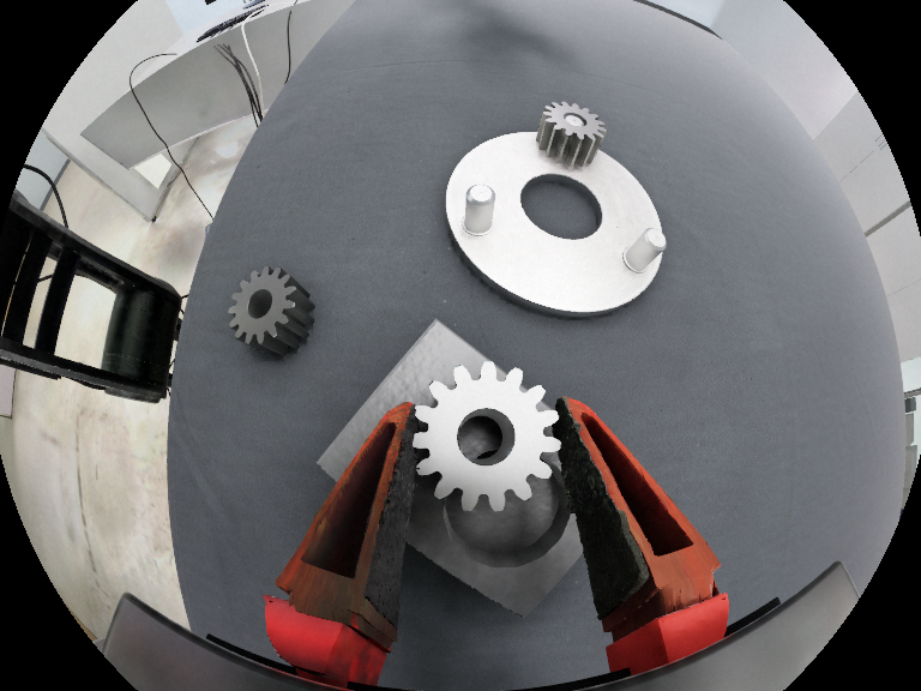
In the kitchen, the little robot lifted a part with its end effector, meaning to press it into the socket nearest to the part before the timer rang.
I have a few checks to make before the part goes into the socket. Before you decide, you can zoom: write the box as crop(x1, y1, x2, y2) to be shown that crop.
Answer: crop(220, 210, 670, 660)
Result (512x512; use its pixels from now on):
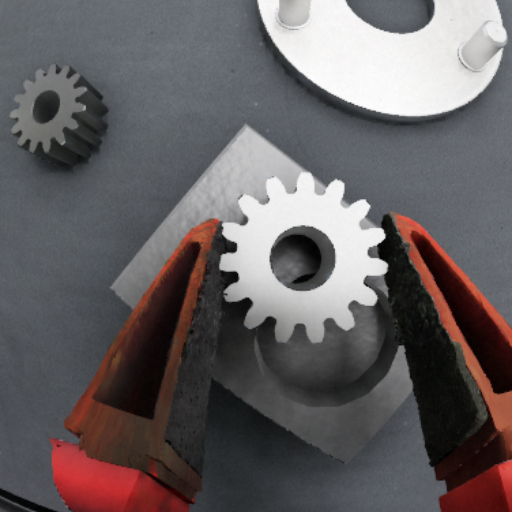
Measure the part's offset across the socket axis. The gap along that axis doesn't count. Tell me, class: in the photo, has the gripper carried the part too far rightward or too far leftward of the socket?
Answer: It has carried it too far leftward.
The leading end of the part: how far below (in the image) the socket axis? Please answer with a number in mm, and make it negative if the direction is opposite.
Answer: -27.0
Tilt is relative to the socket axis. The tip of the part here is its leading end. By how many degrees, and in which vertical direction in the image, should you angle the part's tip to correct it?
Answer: 1.9° up
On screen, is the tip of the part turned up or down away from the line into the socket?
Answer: down
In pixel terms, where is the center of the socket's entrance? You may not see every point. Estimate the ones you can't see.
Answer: (328, 342)
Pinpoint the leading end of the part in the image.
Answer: (296, 258)
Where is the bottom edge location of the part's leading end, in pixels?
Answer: (296, 327)
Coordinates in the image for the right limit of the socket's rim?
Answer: (399, 336)
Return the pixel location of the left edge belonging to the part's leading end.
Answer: (226, 258)
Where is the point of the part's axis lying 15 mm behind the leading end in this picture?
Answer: (299, 258)
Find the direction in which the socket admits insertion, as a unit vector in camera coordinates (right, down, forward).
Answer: [0.00, 0.25, 0.97]
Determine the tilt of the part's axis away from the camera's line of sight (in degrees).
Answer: 3.5°
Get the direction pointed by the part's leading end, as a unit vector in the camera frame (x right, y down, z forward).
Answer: [0.00, 0.28, 0.96]
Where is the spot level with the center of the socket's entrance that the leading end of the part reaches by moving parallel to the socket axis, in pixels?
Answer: (296, 258)
